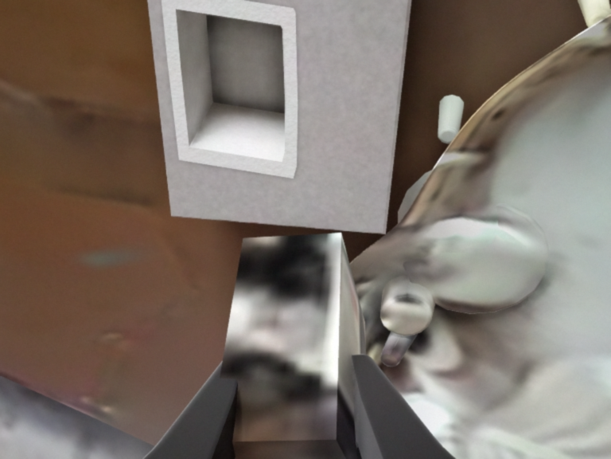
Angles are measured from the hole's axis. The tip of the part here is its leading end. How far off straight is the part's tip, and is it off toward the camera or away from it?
9°, toward the camera

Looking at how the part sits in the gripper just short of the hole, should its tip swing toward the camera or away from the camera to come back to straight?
Its tip should swing 9° away from the camera.

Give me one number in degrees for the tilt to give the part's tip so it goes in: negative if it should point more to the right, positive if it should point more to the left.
-7°

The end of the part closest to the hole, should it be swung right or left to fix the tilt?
It should be swung right.

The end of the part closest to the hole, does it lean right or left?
It leans left.

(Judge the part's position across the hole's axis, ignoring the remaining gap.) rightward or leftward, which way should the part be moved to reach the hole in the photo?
leftward

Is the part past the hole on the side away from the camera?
Yes
